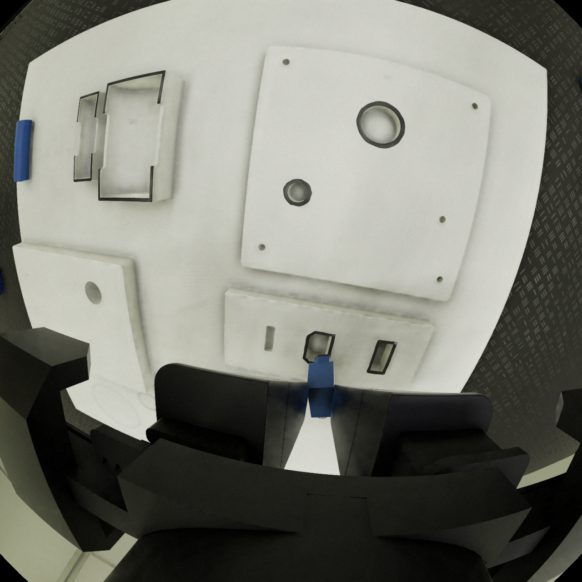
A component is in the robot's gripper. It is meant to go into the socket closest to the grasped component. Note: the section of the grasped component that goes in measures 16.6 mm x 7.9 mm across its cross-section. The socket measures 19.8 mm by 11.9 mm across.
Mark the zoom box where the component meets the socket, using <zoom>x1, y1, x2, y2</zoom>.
<zoom>260, 300, 380, 420</zoom>
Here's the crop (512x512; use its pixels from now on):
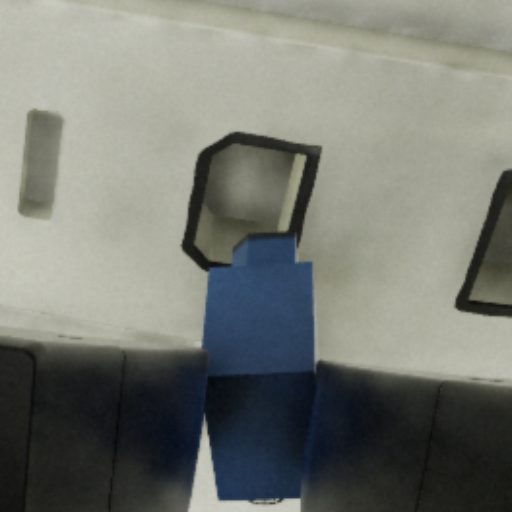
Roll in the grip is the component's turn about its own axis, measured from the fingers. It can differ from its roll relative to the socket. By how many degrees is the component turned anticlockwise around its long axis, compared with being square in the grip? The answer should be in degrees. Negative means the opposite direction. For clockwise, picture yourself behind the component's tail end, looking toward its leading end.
10.3
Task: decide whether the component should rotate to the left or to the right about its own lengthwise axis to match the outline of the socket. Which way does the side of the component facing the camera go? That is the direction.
Right
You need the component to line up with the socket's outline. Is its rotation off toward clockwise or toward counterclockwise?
It's off toward counterclockwise.
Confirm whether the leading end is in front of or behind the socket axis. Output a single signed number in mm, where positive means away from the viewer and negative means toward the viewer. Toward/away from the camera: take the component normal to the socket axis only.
6
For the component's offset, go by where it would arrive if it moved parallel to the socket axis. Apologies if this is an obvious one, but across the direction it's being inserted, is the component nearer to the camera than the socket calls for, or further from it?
further
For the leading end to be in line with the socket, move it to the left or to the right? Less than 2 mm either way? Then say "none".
Left
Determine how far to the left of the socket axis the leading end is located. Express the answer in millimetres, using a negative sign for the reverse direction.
-3
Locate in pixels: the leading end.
x=268, y=283
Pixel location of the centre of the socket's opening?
x=247, y=210
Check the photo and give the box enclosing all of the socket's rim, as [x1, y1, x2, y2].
[190, 139, 308, 275]
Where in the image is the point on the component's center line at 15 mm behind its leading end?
x=266, y=366
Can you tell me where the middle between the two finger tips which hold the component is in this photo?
x=265, y=389
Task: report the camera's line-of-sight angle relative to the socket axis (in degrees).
35.7°
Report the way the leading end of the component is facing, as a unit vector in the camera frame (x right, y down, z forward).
[0.11, -0.42, 0.90]
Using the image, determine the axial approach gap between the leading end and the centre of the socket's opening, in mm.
8 mm
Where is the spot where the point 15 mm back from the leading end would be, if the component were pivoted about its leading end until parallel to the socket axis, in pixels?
x=265, y=364
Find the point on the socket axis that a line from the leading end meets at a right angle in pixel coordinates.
x=245, y=248
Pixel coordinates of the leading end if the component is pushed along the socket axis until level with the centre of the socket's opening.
x=269, y=244
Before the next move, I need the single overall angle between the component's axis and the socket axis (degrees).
1.4°
